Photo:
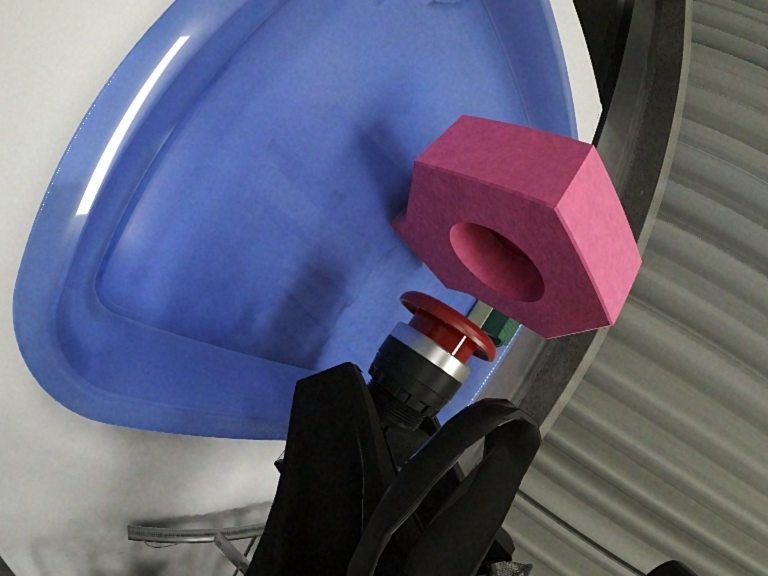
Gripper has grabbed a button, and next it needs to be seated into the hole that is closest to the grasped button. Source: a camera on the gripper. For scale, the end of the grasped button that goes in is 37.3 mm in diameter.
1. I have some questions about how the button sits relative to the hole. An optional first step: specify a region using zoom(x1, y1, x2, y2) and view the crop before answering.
zoom(290, 170, 570, 450)
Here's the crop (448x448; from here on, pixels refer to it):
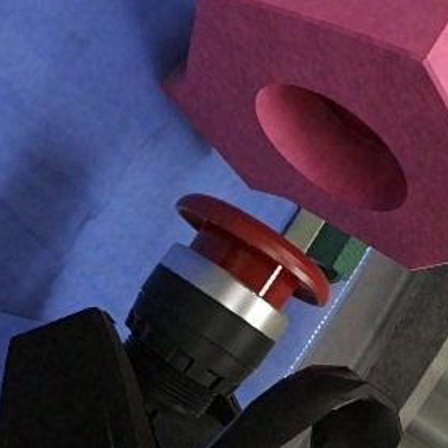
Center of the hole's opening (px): [328, 151]
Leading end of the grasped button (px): [265, 233]
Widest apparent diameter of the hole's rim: 182 px
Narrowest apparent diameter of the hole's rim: 79 px
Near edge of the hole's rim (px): [355, 115]
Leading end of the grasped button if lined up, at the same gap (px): [266, 233]
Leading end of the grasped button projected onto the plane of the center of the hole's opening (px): [327, 151]
